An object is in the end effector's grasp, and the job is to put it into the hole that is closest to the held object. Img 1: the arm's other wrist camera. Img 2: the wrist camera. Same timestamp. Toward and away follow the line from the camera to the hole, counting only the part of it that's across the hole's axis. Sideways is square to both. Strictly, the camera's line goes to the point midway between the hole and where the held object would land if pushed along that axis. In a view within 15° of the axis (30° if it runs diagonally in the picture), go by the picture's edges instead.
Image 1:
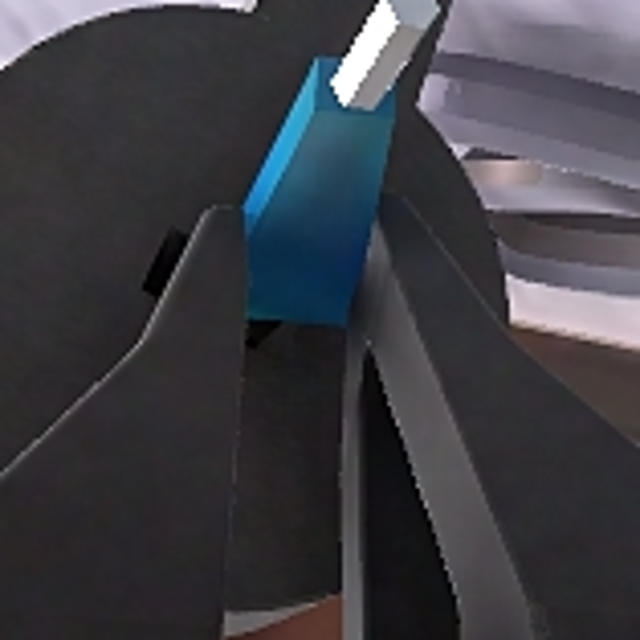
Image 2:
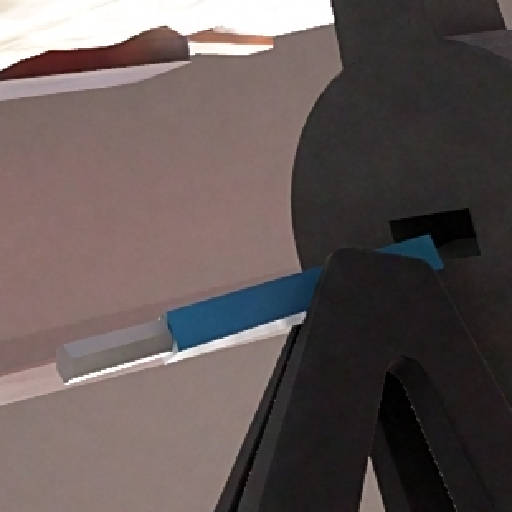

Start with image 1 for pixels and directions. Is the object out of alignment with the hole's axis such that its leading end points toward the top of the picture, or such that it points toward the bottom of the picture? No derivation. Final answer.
down
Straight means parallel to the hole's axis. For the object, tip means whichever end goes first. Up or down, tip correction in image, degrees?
Up 8°
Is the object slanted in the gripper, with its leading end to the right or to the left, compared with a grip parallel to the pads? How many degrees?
left, 2°
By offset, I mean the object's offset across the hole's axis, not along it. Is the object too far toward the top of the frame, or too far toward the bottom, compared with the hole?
Too far toward the bottom
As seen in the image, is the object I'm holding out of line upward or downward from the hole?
downward
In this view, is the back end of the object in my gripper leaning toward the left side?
Yes
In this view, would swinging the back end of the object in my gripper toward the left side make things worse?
Yes
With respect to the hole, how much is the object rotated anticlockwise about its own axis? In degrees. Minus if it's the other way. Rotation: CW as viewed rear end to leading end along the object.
17
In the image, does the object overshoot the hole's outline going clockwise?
No.
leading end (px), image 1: (282, 300)
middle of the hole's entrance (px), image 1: (226, 295)
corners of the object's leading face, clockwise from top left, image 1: (214, 267), (353, 286), (350, 333), (209, 313)
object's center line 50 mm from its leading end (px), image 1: (388, 18)
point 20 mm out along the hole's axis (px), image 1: (291, 233)
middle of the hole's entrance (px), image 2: (433, 237)
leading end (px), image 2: (417, 264)
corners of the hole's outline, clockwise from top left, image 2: (388, 220), (469, 207), (481, 255), (399, 264)
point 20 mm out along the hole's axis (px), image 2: (351, 272)
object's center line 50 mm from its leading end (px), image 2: (80, 363)
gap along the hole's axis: 9.9 mm
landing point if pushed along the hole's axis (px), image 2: (454, 246)
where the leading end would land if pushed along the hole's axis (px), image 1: (250, 327)
